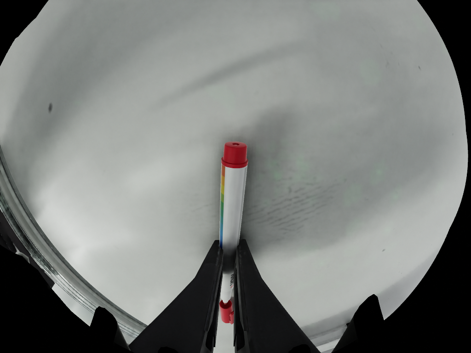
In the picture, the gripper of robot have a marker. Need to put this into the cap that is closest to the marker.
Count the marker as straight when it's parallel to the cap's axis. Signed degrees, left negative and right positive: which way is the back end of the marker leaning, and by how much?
+3°

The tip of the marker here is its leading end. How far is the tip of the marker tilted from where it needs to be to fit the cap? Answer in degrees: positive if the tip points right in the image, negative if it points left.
-3°

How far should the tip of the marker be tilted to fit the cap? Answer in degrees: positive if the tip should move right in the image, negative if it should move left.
+3°

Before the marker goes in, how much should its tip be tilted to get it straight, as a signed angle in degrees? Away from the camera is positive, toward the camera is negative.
-2°

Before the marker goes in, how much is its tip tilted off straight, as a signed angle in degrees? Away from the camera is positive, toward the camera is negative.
+2°
